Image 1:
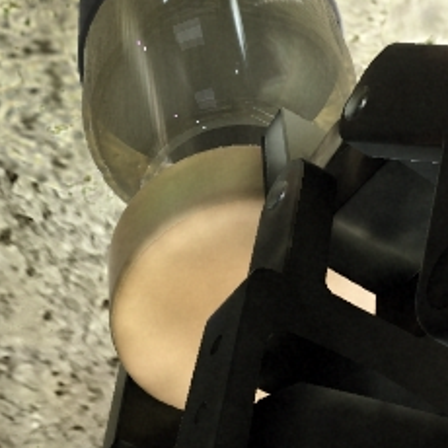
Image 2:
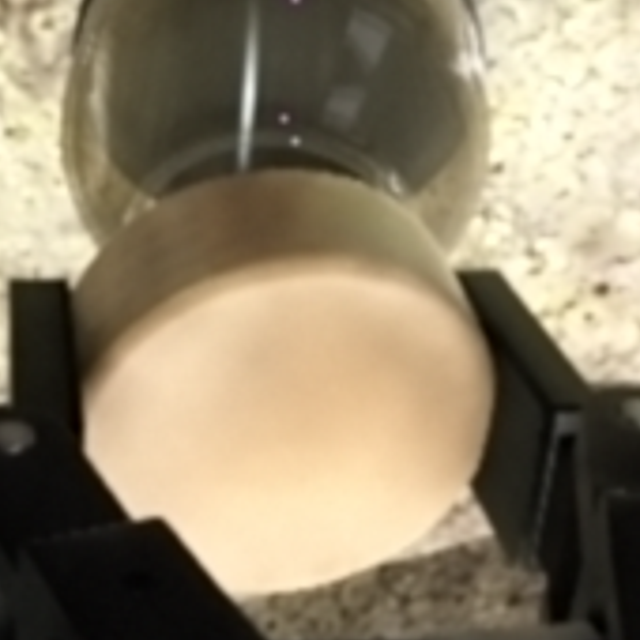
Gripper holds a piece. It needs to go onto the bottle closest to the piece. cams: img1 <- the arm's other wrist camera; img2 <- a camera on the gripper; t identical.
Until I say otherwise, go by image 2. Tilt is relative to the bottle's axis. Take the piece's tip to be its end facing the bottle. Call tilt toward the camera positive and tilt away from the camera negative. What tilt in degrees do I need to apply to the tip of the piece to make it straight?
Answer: +4°
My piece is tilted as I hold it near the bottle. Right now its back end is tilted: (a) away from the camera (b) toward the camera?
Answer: b
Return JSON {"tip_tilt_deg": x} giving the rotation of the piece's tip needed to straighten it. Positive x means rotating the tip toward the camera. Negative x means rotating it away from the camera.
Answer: {"tip_tilt_deg": 4}
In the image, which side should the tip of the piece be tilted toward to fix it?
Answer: Right
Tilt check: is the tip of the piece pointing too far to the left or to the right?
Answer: left
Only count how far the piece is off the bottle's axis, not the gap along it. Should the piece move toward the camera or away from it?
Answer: away
